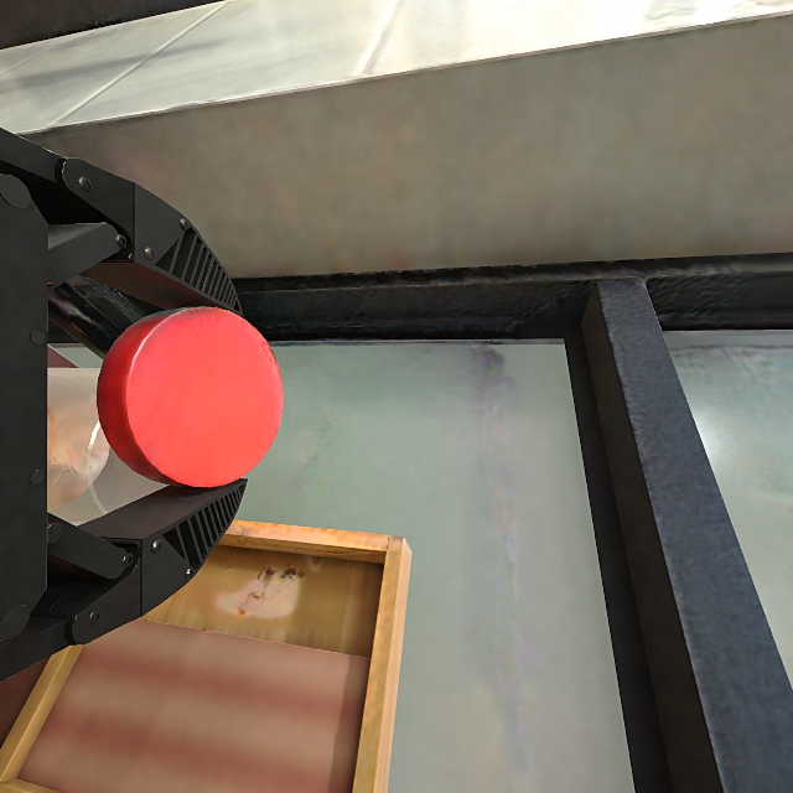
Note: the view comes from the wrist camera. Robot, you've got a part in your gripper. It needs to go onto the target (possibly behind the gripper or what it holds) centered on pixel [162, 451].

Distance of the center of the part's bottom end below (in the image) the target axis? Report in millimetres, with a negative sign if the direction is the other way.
-23.5
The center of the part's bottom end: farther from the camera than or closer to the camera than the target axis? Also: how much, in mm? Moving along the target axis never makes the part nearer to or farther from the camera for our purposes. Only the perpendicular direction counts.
closer, 3.5 mm
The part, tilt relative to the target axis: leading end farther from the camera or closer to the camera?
farther
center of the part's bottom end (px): (195, 397)
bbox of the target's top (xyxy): [86, 377, 213, 529]
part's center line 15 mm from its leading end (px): (221, 396)
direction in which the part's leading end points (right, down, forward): [-0.91, 0.01, 0.42]
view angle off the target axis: 47°
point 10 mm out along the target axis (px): (182, 452)
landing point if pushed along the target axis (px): (161, 396)
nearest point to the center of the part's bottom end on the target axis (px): (196, 453)
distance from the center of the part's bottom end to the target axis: 23.8 mm
